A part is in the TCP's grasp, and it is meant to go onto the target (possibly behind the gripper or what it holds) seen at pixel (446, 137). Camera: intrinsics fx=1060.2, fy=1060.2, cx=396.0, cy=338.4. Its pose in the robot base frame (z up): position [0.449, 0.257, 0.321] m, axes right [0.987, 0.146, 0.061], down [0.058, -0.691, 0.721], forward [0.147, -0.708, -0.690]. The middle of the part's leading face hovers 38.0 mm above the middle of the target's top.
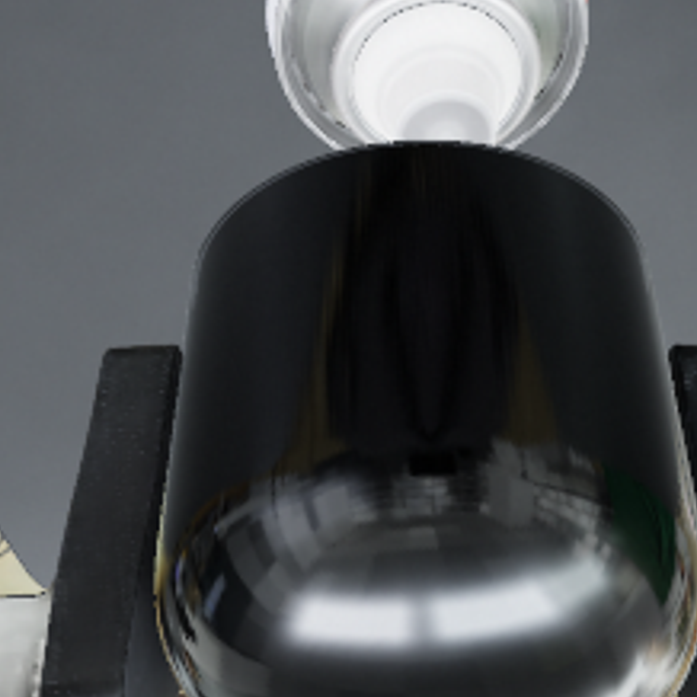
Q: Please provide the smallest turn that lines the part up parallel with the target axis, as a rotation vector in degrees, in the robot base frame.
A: [-7, 2, 0]

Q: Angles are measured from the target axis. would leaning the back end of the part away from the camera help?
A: no

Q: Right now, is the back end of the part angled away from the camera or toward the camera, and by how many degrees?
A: Away from the camera, 6 degrees

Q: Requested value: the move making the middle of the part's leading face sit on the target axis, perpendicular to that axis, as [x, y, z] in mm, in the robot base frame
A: [7.1, -2.3, 0.0]

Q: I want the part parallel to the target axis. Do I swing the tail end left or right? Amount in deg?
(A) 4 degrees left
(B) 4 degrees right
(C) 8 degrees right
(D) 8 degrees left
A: B

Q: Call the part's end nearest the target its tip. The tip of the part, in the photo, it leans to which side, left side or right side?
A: right

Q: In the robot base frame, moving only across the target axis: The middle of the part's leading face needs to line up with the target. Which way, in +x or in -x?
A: +x

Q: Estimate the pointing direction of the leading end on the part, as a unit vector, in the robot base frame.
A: [0.03, 0.12, -0.99]

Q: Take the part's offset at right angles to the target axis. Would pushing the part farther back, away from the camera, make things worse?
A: No

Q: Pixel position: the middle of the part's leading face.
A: (420, 308)

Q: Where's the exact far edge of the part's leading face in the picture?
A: (441, 428)

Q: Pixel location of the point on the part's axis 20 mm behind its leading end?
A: (424, 457)

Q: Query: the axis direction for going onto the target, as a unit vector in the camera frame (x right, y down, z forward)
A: [-0.06, -0.72, 0.69]

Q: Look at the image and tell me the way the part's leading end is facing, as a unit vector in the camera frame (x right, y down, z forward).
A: [-0.01, -0.80, 0.60]

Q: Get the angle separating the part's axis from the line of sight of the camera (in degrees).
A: 51

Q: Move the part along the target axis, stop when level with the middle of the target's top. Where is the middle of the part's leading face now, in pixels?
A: (399, 120)

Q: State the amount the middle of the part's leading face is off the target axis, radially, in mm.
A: 7
